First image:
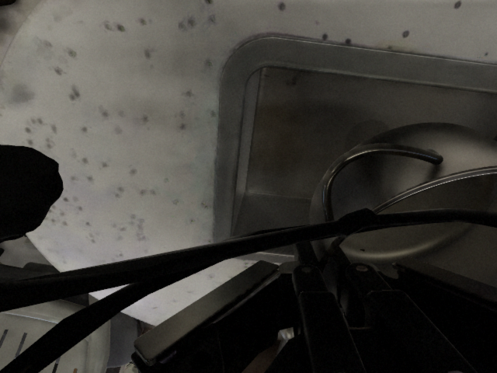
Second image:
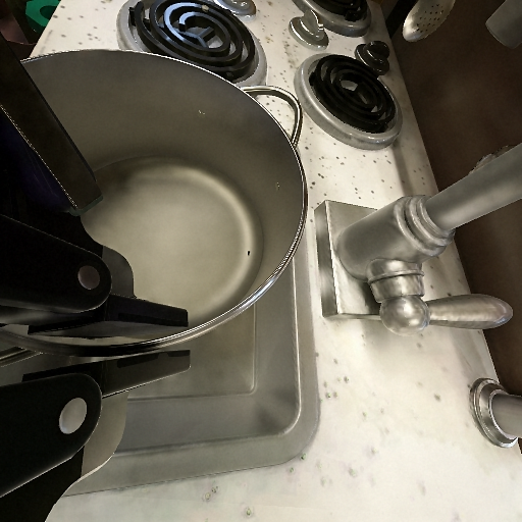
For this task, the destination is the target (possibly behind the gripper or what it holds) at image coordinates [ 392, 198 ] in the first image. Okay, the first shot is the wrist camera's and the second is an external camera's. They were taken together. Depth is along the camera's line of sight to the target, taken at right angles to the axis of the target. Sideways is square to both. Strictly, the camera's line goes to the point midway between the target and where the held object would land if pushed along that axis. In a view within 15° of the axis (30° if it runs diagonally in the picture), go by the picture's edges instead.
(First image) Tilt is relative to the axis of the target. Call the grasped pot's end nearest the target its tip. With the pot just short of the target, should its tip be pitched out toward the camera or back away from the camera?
Out toward the camera
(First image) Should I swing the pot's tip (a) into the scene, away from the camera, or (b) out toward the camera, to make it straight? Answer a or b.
b
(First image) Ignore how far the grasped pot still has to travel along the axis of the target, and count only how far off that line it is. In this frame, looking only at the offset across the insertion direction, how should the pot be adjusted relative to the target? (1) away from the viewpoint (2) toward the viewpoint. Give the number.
1
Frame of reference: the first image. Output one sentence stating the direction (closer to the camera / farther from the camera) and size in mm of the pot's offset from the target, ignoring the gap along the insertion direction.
The pot is 8.6 mm closer to the camera.
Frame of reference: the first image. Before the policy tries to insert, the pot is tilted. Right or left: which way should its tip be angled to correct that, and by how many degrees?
Right, 4.1 degrees
